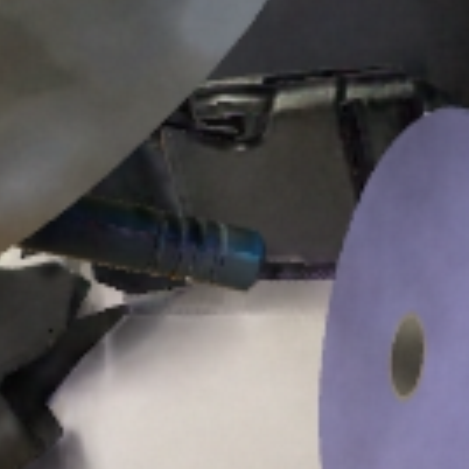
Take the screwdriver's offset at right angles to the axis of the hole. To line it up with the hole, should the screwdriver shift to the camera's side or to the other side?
the camera's side
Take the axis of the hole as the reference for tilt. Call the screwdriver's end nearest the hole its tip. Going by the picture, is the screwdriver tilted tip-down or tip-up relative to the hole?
tip-down
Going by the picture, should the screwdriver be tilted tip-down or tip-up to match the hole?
tip-up
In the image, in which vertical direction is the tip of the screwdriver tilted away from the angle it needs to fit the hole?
Down
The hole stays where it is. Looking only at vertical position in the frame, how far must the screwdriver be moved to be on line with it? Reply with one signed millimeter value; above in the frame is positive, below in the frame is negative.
-7.0 mm
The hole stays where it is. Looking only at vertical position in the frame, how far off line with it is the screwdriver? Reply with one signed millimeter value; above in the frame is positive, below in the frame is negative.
+7.0 mm
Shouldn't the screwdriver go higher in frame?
No
